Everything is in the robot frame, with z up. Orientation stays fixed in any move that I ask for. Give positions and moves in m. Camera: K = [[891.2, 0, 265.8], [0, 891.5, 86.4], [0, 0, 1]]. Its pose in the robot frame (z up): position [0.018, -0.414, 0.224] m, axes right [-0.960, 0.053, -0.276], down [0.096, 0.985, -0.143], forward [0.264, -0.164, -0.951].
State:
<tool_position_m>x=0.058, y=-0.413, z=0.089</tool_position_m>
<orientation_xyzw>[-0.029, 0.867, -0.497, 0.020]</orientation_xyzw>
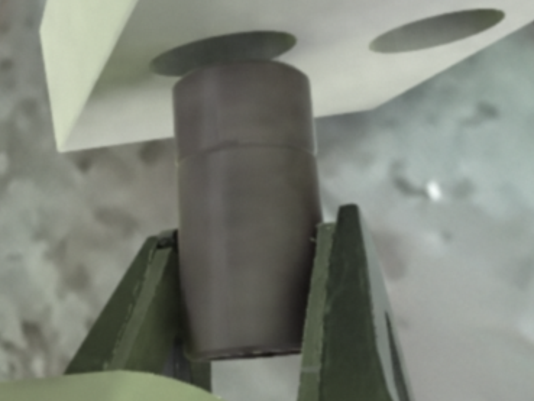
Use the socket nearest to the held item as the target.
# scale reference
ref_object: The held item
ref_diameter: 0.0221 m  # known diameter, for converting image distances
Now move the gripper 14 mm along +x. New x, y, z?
x=0.072, y=-0.413, z=0.089

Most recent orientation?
[-0.029, 0.867, -0.497, 0.020]
